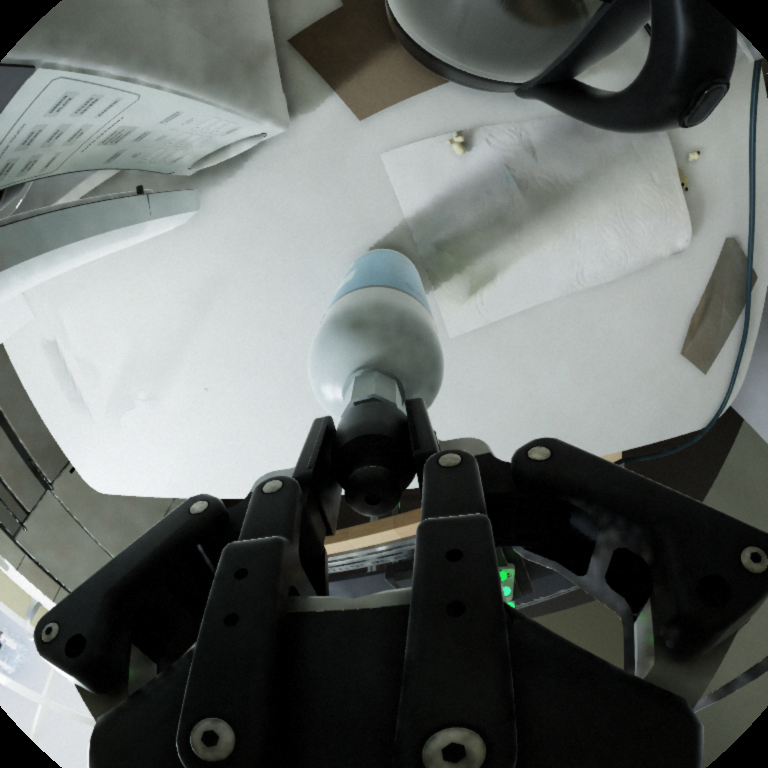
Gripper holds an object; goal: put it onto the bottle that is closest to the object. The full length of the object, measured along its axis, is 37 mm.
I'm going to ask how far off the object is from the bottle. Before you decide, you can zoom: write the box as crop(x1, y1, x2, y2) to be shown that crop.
crop(260, 370, 460, 570)
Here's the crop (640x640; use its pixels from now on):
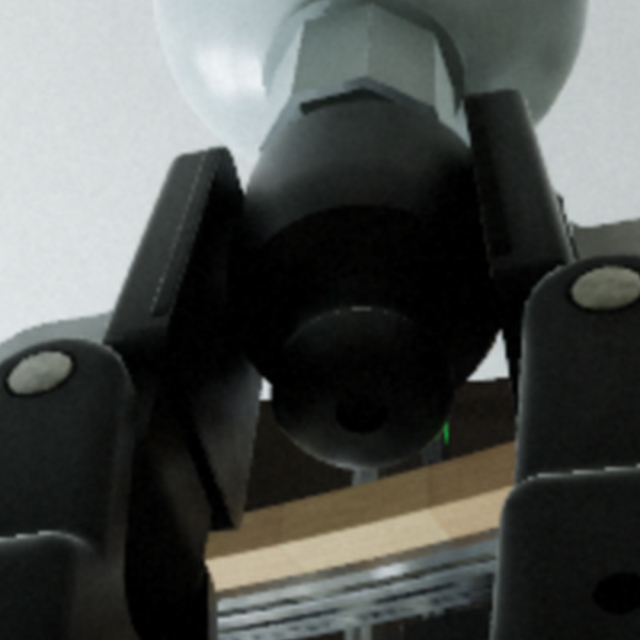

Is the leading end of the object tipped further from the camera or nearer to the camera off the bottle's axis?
further

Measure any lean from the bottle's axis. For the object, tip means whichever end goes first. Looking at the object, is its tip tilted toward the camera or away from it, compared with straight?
away

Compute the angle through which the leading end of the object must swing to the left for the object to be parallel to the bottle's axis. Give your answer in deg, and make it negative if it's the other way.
-1

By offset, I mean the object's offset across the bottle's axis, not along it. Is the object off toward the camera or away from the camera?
away from the camera

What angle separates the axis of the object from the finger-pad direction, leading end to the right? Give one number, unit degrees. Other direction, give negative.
0
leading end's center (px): x=368, y=210
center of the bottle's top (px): x=357, y=158
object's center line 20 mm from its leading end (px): x=365, y=306
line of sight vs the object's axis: 28°
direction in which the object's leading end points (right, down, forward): [-0.01, -0.32, 0.95]
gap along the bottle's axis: 0.0058 m
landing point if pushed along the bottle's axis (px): x=370, y=178
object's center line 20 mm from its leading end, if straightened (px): x=360, y=340
